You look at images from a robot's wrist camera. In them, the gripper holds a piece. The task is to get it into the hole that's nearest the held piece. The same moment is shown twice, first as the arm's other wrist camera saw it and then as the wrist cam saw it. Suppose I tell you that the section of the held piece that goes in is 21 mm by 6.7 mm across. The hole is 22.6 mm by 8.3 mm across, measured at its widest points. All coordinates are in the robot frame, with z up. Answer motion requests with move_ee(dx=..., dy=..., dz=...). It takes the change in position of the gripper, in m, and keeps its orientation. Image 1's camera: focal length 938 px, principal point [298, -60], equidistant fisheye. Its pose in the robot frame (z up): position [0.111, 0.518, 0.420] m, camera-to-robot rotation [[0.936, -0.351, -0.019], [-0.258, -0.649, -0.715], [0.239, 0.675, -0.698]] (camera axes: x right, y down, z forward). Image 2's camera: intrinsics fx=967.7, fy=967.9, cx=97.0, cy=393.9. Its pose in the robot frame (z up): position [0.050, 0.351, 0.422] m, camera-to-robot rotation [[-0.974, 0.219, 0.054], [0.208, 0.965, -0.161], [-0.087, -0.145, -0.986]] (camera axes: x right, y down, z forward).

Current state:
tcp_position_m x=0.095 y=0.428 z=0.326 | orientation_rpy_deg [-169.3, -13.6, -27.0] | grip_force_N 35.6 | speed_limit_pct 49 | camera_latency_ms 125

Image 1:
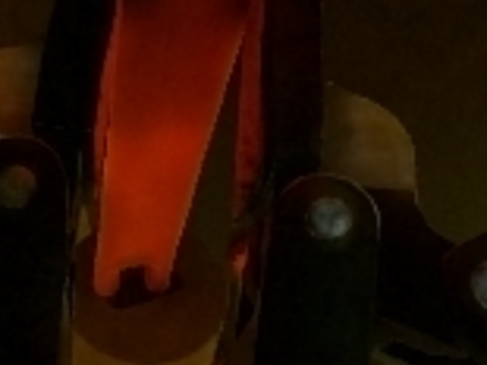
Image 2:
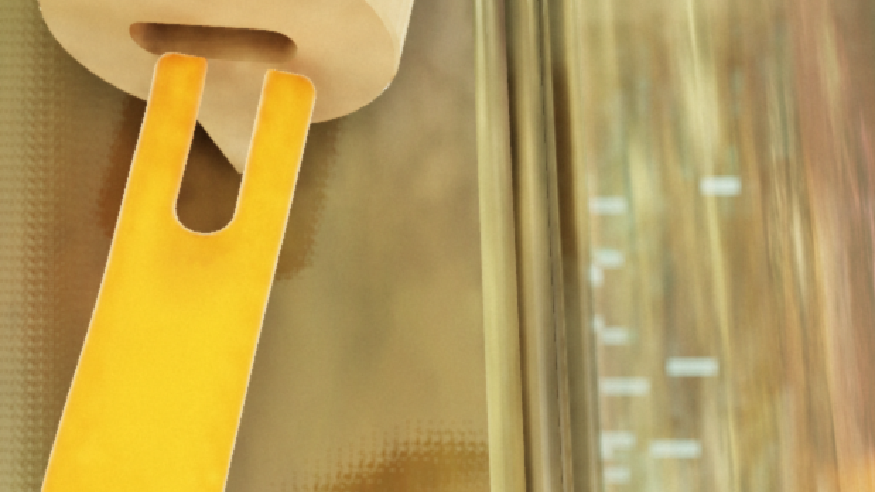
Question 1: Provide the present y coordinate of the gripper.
0.428 m
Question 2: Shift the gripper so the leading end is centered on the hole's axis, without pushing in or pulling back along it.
move_ee(dx=0.004, dy=-0.002, dz=0.000)
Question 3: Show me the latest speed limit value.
49%
